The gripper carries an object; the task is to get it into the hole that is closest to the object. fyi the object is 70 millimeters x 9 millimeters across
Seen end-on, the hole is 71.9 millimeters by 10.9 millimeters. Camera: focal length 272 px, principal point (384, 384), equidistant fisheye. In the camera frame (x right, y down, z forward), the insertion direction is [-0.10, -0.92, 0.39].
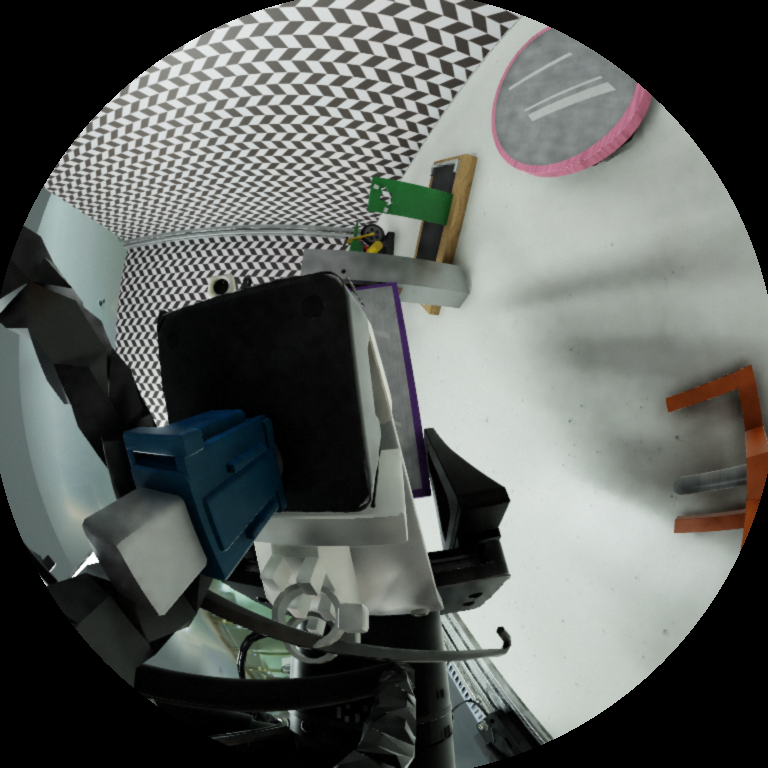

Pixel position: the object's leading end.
(359, 290)

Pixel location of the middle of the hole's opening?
(358, 288)

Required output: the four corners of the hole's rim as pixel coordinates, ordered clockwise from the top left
(320, 282), (397, 287), (394, 295), (320, 290)

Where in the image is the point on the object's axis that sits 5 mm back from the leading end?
(359, 293)

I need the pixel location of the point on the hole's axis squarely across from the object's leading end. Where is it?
(359, 291)

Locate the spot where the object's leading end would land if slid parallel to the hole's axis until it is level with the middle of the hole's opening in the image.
(358, 286)

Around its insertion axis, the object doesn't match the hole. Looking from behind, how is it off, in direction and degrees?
Counter-clockwise by 18°

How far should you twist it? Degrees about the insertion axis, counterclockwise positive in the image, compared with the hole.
-18

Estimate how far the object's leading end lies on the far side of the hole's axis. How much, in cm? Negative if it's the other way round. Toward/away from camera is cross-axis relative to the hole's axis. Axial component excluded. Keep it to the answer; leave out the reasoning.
-0.22

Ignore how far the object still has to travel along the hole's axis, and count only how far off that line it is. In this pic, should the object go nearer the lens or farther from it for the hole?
Farther

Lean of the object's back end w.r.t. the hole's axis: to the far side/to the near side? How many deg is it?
6° to the near side
